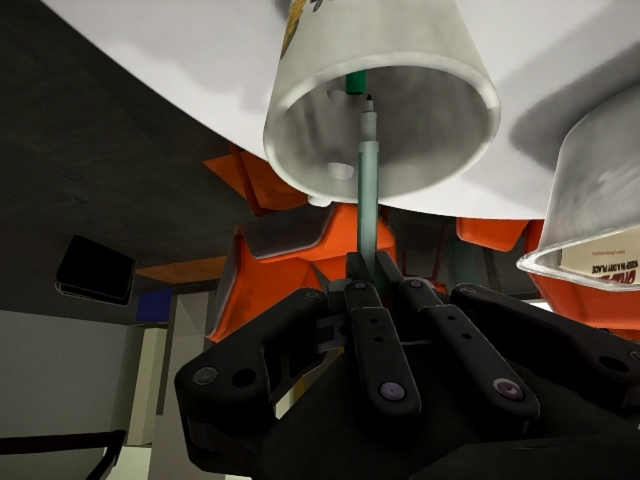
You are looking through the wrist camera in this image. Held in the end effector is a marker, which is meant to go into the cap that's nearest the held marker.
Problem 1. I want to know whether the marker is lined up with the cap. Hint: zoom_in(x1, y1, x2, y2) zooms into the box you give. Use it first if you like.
zoom_in(310, 50, 430, 170)
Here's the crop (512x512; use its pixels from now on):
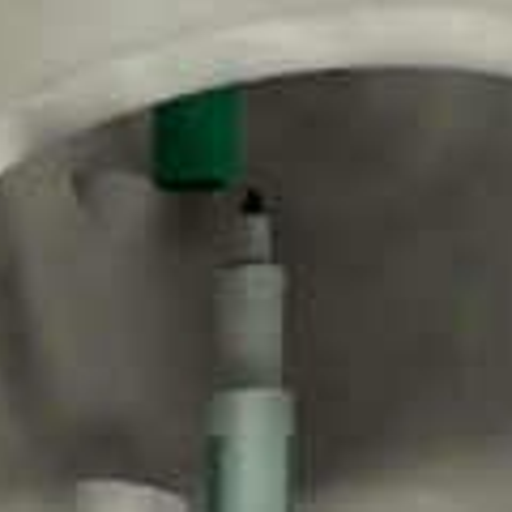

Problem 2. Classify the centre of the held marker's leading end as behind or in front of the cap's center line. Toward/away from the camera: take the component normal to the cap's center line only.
in front

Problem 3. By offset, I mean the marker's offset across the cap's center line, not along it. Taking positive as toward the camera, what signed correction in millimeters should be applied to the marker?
-9.3 mm

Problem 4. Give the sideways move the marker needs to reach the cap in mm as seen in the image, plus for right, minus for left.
-6.6 mm

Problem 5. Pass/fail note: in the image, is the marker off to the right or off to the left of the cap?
Off to the right
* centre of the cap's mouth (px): (194, 185)
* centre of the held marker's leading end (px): (253, 189)
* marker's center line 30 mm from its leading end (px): (248, 471)
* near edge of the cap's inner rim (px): (193, 177)
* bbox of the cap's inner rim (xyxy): [163, 177, 225, 192]
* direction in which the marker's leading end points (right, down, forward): [-0.01, -0.98, -0.20]
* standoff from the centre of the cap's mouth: 2.6 mm
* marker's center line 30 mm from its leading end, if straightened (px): (246, 471)
